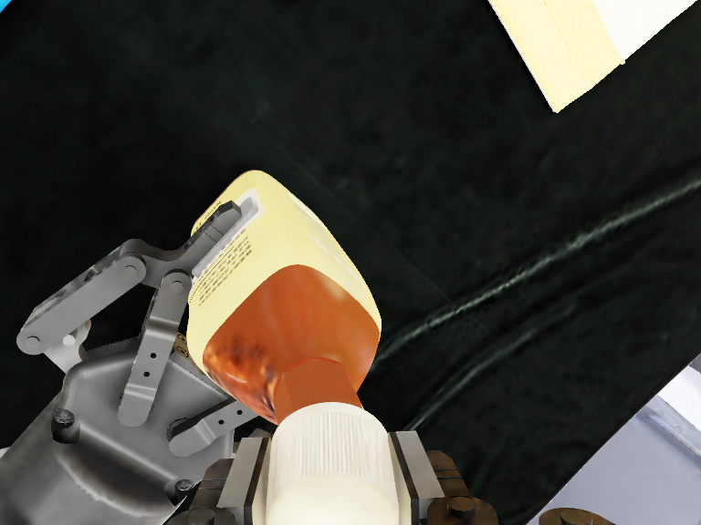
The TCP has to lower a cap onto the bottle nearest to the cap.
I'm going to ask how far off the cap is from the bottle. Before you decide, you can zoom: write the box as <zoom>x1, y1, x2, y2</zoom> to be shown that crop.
<zoom>230, 295, 460, 525</zoom>
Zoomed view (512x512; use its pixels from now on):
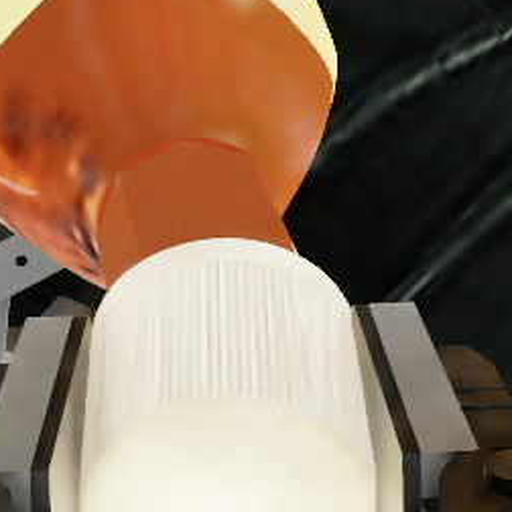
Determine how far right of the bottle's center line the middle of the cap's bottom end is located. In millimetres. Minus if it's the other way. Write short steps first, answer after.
Leading end at x=225, y=343, bottle at x=219, y=314
Gap along the axis ≈ 6.2 mm
Pushed straight on, it lands at x=214, y=311
Its miss has a component of 4.0 px left
Scale that way ≈ 8.43 px/mm
Offset = 4.0 / 8.43 = 0.5 mm
Answer: -0.5
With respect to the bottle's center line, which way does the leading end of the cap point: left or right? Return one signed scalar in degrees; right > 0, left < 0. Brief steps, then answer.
Leading end at x=225, y=343
20 mm back along its center line: x=229, y=476
If it were straight, that would be at x=268, y=462
The difference has a component of 41.0 px left
At about 9.94 px/mm, that's 41.0 / 9.94 = 4.1 mm
Its rear end leans asin(4.1 / 20) = 12° that way, so its leading end points right
Answer: 12
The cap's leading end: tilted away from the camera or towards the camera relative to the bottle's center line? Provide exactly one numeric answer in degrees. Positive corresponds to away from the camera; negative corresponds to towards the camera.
-1
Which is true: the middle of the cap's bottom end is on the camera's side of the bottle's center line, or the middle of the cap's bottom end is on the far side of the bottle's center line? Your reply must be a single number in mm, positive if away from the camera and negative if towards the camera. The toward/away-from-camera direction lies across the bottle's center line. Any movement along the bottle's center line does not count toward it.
-0.6
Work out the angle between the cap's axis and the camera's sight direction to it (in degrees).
40 degrees
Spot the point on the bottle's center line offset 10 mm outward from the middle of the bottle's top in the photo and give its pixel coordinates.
x=238, y=365
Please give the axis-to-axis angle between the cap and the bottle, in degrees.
12 degrees
